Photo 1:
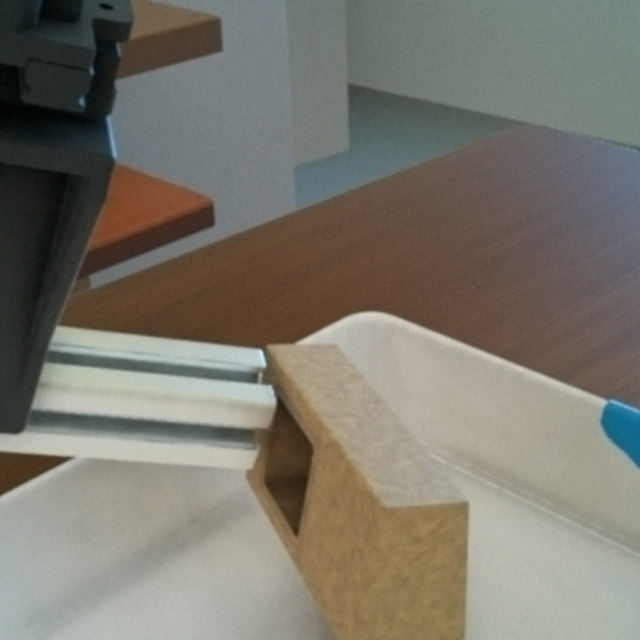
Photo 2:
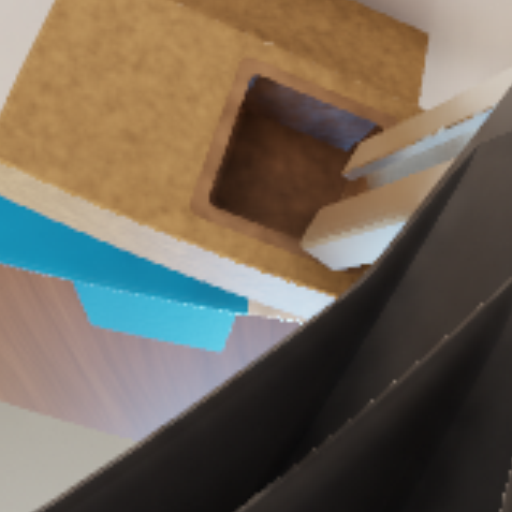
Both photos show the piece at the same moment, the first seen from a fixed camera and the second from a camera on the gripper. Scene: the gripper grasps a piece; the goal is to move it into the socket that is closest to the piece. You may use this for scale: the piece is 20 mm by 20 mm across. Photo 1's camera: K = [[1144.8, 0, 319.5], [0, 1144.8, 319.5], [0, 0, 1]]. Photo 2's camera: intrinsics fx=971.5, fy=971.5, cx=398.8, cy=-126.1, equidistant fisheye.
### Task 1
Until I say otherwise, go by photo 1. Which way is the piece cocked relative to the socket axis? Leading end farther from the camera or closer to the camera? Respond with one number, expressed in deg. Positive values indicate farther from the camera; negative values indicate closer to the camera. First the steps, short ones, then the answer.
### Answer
Leading end at (255, 409)
30 mm back along its center line: (125, 396)
If it were straight, that would be at (125, 414)
The difference has a component of 0.5 px farther from the camera
At about 1.1 px/mm, that's 0.5 / 1.1 = 0.5 mm
Its back end leans asin(0.5 / 30) = 1° that way, so its leading end points closer to the camera
So: -1
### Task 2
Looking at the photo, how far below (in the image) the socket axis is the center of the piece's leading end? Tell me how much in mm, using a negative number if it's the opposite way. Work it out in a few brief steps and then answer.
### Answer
Leading end at (255, 409), socket at (287, 465)
Gap along the axis ≈ 3.7 mm
Pushed straight in, it lands at (270, 408)
Its miss has a component of 57.8 px up in the image
Scale that way ≈ 4.48 px/mm
Offset = 57.8 / 4.48 = 12.9 mm
So: -12.9
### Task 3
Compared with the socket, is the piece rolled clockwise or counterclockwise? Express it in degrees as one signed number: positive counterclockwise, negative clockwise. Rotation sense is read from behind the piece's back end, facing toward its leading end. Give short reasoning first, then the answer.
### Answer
Across its leading end, its midline runs from (243, 440) to (268, 375)
Matched to the socket, that would run from (245, 447) to (266, 370)
So it's rolled about 13° clockwise
So: -13
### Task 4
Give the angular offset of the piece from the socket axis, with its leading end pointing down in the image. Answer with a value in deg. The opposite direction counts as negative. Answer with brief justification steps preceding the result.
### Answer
Leading end at (255, 409)
30 mm back along its center line: (125, 396)
If it were straight, that would be at (125, 414)
The difference has a component of 17.5 px up in the image
At about 4.61 px/mm, that's 17.5 / 4.61 = 3.8 mm
Its back end leans asin(3.8 / 30) = 7° that way, so its leading end points down in the image
So: 7
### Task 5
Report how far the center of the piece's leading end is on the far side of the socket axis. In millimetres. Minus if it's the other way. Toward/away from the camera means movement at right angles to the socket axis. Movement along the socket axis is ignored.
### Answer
8.8
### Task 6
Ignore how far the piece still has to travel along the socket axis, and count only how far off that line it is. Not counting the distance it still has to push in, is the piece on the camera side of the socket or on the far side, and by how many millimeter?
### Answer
On the far side, 8.8 mm.
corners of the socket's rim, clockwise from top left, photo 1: (277, 393), (314, 447), (297, 540), (263, 482)
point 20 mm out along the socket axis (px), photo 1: (200, 470)
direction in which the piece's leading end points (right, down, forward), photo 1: [0.92, 0.12, 0.36]
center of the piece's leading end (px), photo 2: (383, 228)
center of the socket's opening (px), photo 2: (300, 164)
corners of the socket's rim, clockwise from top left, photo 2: (252, 71), (385, 127), (350, 258), (206, 203)
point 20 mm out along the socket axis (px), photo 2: (346, 120)
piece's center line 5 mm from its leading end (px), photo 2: (398, 223)
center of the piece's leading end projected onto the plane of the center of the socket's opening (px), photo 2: (374, 233)
